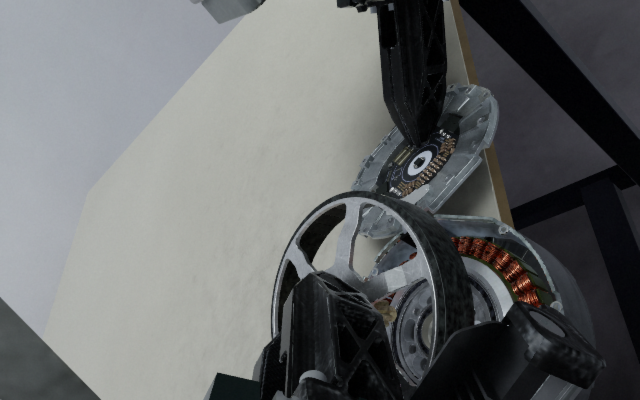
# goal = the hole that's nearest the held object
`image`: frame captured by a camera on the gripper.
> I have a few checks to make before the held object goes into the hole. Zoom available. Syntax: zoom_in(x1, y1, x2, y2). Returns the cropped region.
zoom_in(340, 270, 470, 400)
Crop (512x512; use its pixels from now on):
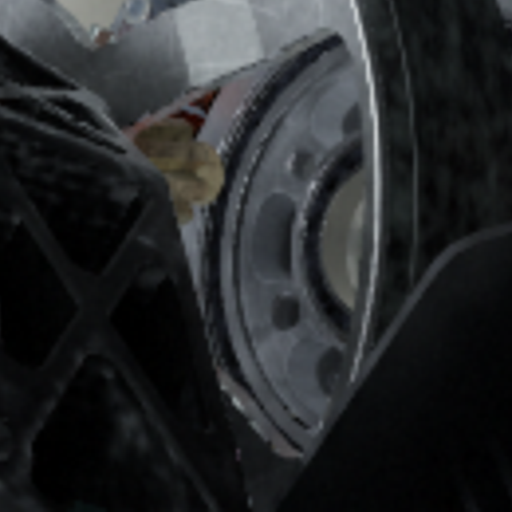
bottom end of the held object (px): [199, 173]
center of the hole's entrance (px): [385, 238]
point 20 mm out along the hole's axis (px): [251, 192]
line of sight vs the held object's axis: 41°
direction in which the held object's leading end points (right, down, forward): [0.76, 0.18, 0.63]

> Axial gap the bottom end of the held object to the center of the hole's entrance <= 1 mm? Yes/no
no
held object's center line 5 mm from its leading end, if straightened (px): [165, 161]

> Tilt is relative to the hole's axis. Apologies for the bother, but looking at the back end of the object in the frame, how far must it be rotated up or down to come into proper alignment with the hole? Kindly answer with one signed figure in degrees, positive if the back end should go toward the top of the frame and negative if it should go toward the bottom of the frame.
+11°

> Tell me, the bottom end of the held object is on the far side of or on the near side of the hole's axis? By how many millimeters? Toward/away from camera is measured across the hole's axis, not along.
11 mm to the far side
